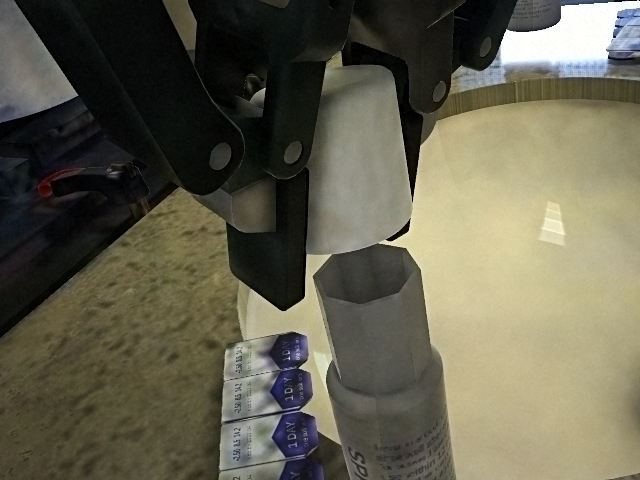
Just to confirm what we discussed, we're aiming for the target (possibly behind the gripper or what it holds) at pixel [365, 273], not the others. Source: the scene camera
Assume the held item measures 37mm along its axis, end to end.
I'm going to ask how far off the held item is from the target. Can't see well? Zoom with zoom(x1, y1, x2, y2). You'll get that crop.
zoom(200, 120, 540, 460)
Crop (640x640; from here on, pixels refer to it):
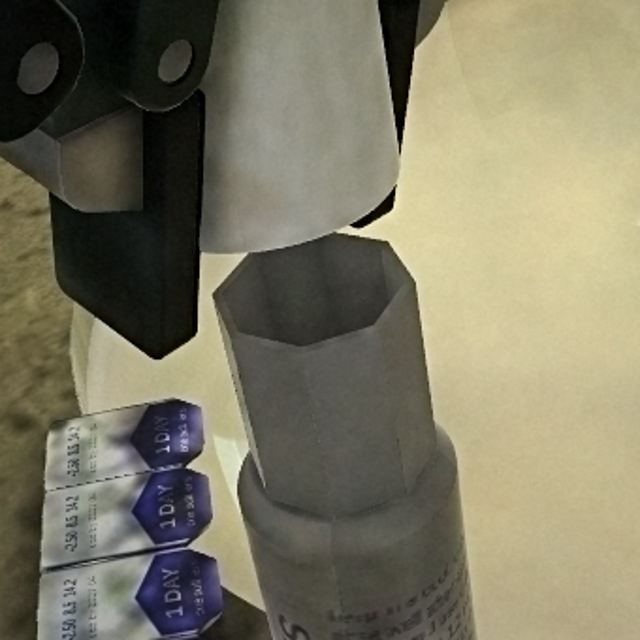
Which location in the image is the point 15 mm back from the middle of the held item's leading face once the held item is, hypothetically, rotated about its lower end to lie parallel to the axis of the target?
[252, 100]
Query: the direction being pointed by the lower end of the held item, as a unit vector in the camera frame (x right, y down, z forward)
[0.19, 0.89, 0.41]
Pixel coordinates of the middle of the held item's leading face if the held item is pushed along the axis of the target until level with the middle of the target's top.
[295, 313]
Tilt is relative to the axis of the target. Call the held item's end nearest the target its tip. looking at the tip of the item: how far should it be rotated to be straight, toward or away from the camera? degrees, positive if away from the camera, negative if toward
+8°
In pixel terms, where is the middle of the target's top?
[311, 288]
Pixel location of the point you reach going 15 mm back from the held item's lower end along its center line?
[252, 94]
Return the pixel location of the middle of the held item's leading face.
[272, 198]
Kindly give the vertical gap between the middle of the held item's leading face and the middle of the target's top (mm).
19.5
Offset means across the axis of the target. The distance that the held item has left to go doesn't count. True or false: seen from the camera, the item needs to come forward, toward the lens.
False
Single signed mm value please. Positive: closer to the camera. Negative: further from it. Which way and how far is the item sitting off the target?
5.3
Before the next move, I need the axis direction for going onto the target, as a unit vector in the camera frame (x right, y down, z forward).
[0.19, 0.83, 0.53]
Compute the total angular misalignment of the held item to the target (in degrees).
8
